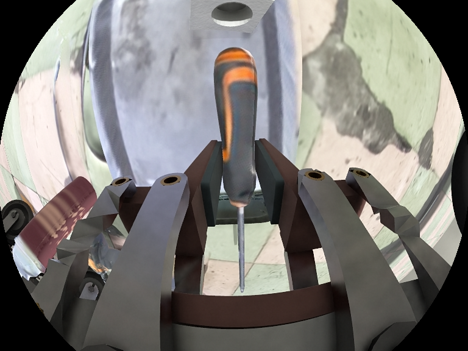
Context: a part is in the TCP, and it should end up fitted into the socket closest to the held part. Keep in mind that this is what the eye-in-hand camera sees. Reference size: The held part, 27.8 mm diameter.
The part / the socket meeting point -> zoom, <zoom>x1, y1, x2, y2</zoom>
<zoom>130, 0, 370, 240</zoom>
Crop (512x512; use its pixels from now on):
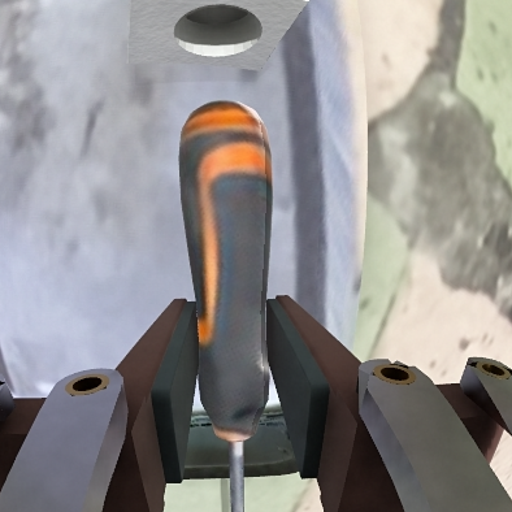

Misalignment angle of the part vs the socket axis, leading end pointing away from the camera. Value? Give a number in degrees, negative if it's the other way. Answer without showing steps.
-6

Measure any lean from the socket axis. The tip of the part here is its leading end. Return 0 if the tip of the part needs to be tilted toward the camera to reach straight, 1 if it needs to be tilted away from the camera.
1

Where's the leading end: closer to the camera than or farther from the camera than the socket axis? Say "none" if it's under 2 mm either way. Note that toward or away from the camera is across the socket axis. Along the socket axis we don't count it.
none

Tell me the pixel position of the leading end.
(222, 106)

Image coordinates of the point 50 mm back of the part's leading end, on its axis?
(229, 257)

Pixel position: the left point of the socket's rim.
(173, 36)

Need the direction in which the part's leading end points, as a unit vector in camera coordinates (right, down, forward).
[-0.04, -0.95, -0.32]

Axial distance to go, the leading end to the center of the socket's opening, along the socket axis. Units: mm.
34.1 mm

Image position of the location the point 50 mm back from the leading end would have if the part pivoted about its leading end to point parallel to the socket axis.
(231, 256)

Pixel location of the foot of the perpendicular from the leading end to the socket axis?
(223, 105)
